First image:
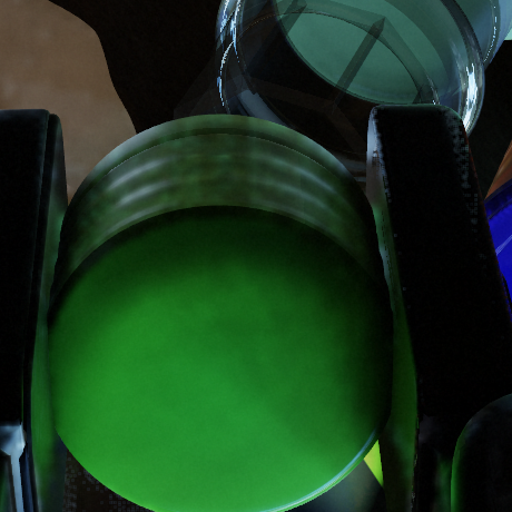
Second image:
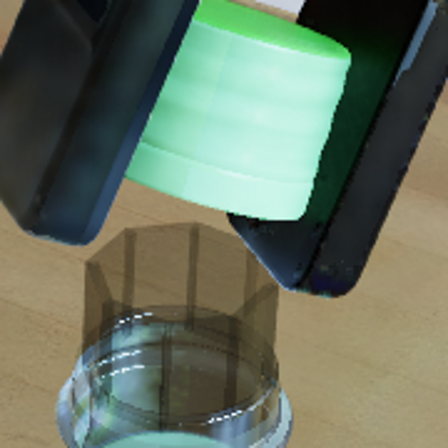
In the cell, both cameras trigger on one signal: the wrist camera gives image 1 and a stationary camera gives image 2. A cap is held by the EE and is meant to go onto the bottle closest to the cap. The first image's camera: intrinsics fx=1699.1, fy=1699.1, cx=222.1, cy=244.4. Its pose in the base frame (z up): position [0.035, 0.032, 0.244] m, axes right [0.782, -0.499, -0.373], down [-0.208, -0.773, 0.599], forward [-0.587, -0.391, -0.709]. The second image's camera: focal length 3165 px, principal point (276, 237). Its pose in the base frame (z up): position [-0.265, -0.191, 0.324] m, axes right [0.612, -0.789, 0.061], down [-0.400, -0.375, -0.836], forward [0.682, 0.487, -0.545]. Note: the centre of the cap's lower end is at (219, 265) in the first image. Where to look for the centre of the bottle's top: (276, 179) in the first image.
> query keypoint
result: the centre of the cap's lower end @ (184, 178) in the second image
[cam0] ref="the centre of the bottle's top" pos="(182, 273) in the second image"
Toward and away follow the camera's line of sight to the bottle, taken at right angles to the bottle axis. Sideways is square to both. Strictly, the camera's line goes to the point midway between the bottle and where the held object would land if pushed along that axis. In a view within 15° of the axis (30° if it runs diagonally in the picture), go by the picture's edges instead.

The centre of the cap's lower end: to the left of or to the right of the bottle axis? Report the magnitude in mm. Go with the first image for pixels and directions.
0.3 mm left
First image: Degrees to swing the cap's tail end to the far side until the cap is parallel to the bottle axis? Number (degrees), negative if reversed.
24
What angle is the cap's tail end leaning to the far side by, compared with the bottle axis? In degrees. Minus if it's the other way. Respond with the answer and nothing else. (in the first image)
-24
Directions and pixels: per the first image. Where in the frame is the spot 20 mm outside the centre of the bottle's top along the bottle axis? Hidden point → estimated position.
(183, 330)
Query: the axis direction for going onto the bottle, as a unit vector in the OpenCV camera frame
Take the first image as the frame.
[0.37, -0.60, 0.71]
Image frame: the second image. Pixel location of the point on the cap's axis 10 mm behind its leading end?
(213, 86)
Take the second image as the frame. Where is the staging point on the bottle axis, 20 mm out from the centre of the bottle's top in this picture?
(190, 110)
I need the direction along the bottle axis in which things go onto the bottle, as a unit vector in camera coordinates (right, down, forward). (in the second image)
[-0.06, 0.84, 0.55]
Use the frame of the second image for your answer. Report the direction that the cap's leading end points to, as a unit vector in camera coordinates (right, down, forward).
[-0.30, 0.94, 0.16]
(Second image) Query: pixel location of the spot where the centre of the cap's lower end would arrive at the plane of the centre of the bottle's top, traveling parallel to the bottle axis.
(179, 274)
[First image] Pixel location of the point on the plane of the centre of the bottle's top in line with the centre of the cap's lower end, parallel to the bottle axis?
(272, 179)
